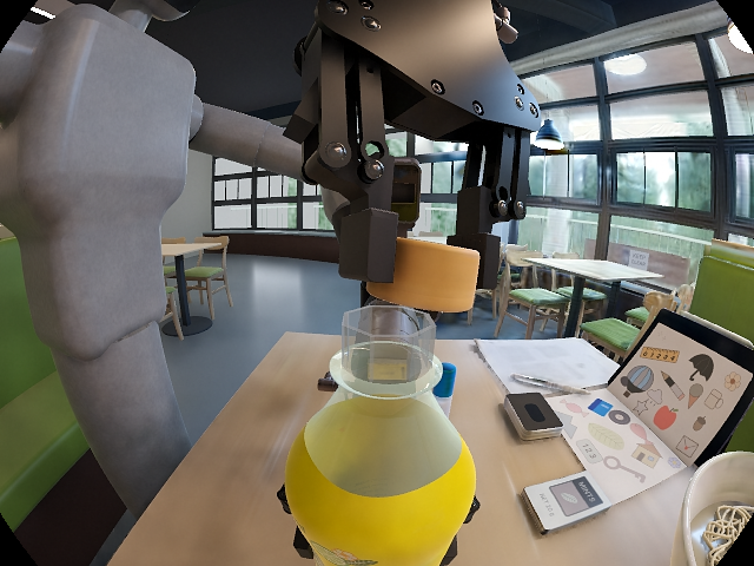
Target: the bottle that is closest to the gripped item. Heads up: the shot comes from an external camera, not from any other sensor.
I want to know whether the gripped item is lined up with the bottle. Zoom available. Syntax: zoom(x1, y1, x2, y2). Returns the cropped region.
zoom(290, 170, 560, 440)
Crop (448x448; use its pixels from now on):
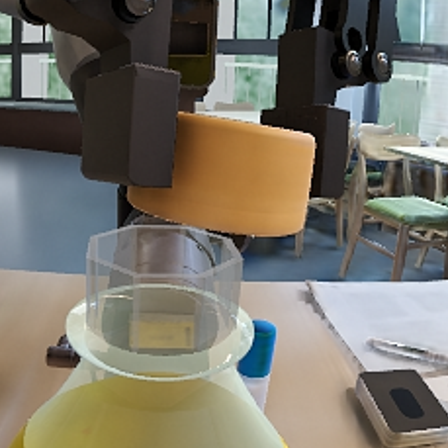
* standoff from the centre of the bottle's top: 4 mm
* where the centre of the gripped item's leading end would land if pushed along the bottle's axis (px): (213, 232)
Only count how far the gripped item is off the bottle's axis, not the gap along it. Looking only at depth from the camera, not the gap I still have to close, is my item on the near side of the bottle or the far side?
It's on the far side.
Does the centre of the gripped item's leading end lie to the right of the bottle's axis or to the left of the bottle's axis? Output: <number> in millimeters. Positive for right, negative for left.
+8
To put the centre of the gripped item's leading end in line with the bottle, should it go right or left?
left
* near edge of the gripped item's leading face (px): (219, 232)
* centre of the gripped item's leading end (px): (214, 212)
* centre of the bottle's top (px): (163, 247)
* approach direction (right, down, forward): [-0.03, 0.97, 0.23]
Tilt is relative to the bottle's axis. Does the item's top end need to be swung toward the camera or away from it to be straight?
The top end needs to be swung toward the camera.
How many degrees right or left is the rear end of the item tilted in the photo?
6° right.
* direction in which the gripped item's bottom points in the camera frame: [-0.15, 0.98, 0.15]
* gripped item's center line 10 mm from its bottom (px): (224, 156)
